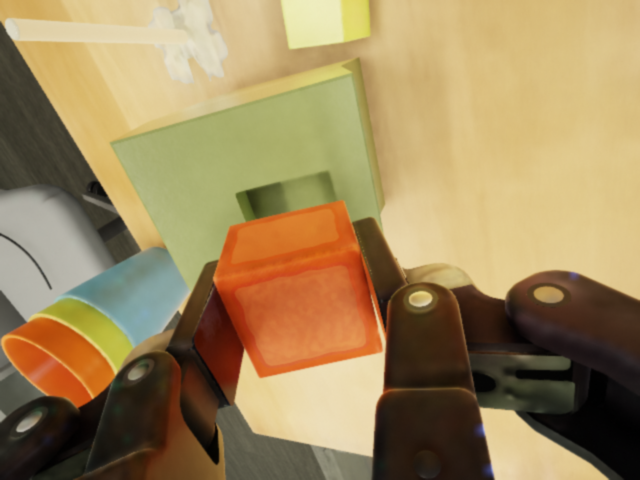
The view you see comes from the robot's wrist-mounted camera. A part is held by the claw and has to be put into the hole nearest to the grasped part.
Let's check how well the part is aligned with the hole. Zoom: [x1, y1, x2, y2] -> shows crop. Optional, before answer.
[200, 70, 490, 360]
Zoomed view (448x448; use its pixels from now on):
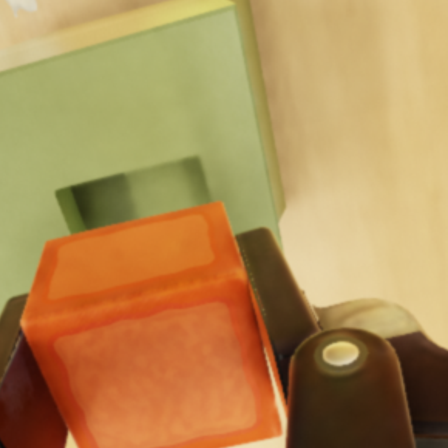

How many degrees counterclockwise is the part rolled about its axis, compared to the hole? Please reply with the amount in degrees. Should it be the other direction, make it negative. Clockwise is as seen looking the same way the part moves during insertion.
-1

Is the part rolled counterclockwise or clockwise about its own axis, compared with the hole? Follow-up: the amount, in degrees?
clockwise, 1°

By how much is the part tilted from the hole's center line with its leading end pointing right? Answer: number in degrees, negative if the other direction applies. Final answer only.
-1

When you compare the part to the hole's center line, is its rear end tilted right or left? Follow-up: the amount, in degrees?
right, 1°

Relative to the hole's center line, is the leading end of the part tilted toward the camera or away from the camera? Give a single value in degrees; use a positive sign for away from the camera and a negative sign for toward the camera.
0

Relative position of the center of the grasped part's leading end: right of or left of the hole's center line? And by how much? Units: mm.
right, 2.2 mm

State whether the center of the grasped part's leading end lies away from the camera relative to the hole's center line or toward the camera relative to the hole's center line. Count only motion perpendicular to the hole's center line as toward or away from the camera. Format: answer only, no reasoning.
toward

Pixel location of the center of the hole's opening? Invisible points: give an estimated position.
(147, 237)

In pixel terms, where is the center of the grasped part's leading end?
(156, 295)

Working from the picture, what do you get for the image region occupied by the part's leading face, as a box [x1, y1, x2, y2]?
[44, 195, 255, 379]

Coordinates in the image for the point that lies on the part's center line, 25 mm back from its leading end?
(159, 370)

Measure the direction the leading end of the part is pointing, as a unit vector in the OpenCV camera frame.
[-0.07, -0.48, 0.87]

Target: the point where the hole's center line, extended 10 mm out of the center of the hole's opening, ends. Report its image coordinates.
(147, 255)

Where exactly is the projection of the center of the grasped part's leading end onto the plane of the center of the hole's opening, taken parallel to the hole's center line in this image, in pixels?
(155, 227)
